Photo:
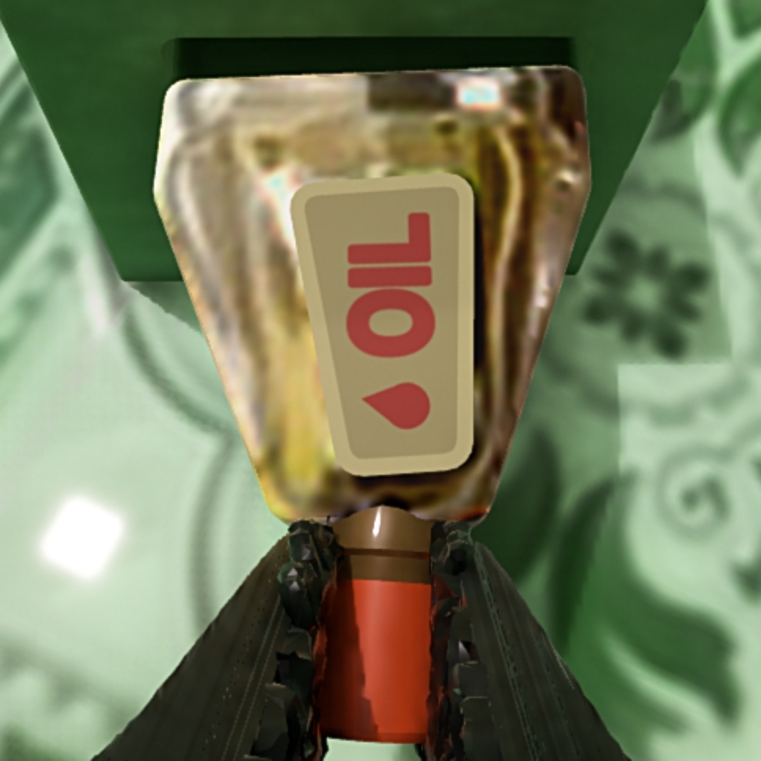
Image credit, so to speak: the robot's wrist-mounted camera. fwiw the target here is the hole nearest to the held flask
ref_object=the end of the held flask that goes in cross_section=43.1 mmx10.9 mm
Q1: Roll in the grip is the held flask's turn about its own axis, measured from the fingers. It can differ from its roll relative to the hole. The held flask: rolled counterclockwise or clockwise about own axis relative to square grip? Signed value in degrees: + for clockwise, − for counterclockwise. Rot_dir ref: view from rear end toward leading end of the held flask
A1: -2.3

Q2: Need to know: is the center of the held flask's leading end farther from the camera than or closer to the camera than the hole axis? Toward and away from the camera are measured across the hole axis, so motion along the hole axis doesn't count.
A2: closer

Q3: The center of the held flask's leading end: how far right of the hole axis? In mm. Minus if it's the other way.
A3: -0.5

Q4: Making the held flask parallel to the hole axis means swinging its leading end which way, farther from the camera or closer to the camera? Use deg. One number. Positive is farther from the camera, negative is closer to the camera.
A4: +5.4

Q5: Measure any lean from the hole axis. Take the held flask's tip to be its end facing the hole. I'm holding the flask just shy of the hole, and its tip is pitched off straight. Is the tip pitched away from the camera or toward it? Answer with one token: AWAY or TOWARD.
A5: TOWARD

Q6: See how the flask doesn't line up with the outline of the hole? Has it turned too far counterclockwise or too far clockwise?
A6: counterclockwise

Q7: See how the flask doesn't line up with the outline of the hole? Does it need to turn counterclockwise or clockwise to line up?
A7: clockwise
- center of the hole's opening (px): (379, 71)
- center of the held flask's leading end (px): (375, 89)
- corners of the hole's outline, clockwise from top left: (156, 36), (599, 36), (576, 101), (174, 104)
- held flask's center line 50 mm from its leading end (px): (391, 606)
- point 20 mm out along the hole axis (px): (384, 242)
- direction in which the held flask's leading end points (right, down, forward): [-0.04, -0.91, 0.40]
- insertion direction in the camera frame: [-0.04, -0.87, 0.49]
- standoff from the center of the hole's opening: 2.7 mm
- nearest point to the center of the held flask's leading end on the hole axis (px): (380, 92)
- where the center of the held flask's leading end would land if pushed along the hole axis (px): (374, 68)
